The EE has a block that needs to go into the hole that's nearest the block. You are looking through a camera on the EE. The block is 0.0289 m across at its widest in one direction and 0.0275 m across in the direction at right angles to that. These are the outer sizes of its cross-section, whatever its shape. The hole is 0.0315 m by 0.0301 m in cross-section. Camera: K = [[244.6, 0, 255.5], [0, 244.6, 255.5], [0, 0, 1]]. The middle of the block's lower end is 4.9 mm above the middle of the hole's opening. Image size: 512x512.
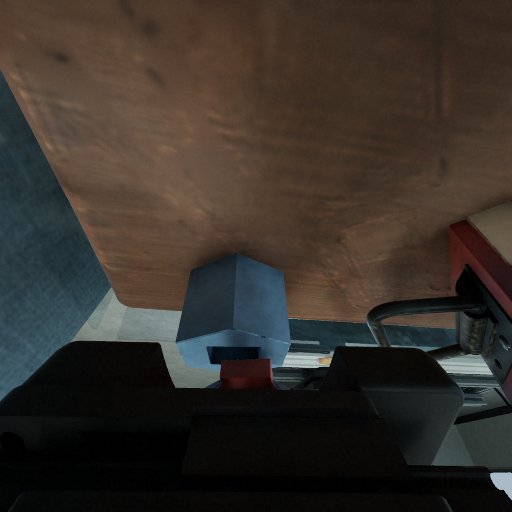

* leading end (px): [248, 367]
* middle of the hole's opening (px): [234, 356]
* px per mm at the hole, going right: 1.6
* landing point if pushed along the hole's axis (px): [248, 359]
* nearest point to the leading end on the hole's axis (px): [233, 364]
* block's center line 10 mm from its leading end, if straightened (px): [248, 385]

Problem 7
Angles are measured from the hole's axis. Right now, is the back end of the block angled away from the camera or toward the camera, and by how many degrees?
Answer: Toward the camera, 3 degrees

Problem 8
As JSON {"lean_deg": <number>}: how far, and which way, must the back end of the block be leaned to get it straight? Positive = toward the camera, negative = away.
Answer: {"lean_deg": -3}

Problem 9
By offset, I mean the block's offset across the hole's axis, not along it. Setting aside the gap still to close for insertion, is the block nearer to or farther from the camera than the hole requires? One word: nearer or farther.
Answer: farther

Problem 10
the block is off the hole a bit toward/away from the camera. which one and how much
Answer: away, 6 mm

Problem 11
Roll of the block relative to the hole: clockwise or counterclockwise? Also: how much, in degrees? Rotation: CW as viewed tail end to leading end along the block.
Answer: counterclockwise, 9°

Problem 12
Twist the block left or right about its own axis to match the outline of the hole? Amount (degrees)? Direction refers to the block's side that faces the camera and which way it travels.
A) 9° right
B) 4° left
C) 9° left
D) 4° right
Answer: A
